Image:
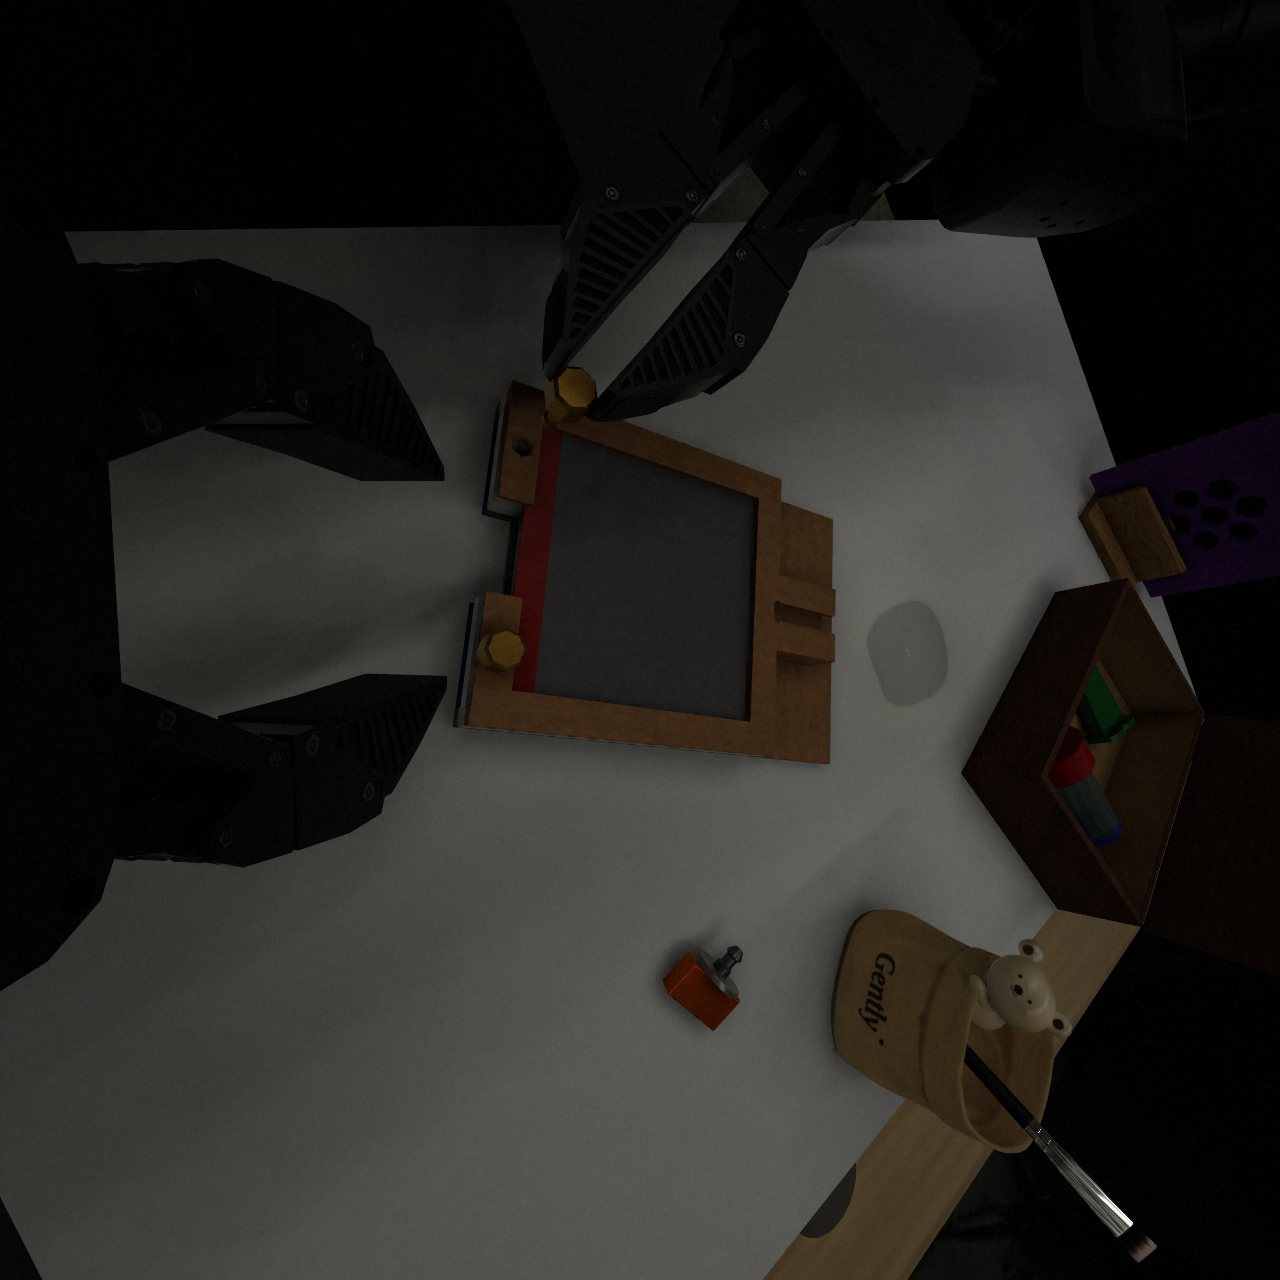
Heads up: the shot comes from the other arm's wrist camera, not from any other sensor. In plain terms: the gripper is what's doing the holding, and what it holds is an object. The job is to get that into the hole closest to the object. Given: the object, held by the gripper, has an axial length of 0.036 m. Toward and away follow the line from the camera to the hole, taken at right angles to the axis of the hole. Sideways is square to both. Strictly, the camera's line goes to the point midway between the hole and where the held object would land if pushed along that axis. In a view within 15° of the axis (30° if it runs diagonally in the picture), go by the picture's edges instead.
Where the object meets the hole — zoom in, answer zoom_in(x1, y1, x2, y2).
zoom_in(480, 380, 590, 490)
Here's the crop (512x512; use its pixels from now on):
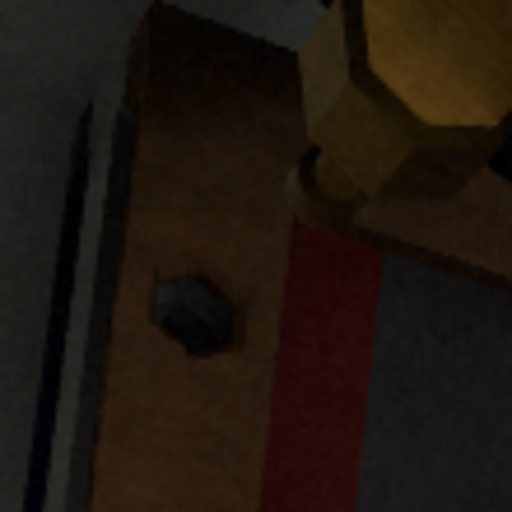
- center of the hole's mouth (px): (199, 307)
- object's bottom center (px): (308, 211)
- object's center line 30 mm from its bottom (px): (422, 71)
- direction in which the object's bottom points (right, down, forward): [-0.41, 0.03, 0.91]
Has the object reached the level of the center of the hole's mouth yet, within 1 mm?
no
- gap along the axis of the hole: 22.3 mm
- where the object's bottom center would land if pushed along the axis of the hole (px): (218, 321)
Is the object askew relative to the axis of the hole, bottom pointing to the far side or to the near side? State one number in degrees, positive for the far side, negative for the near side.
8
